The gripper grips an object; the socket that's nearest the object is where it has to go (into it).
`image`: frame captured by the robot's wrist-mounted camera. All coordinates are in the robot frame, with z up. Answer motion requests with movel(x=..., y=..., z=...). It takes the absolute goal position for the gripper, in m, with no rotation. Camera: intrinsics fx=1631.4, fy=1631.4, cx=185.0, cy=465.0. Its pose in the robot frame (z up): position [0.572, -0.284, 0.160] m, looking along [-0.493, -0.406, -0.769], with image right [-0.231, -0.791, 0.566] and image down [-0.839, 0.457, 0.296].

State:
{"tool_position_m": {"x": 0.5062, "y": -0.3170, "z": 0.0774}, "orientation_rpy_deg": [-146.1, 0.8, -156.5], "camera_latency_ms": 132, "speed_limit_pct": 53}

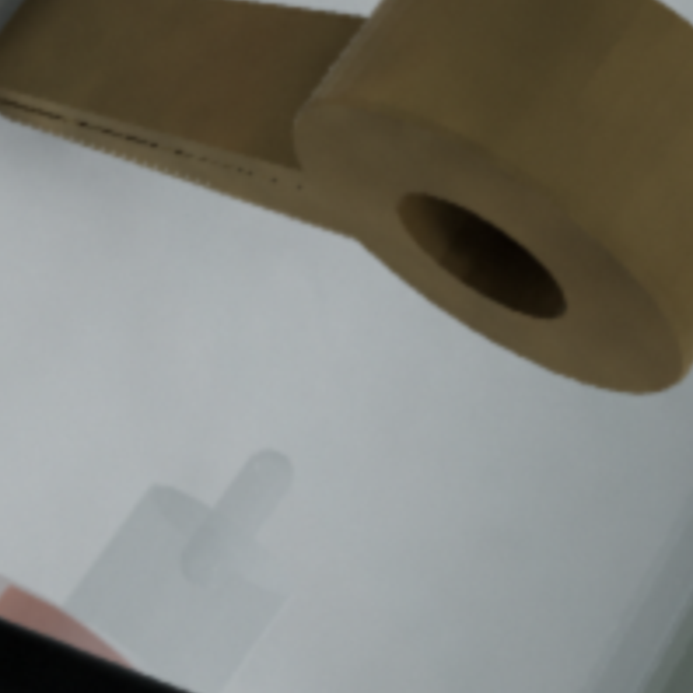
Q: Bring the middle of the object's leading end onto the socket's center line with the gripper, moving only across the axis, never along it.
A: movel(x=0.5019, y=-0.3194, z=0.0770)

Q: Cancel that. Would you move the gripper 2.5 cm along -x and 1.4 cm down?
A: movel(x=0.4812, y=-0.3170, z=0.0634)
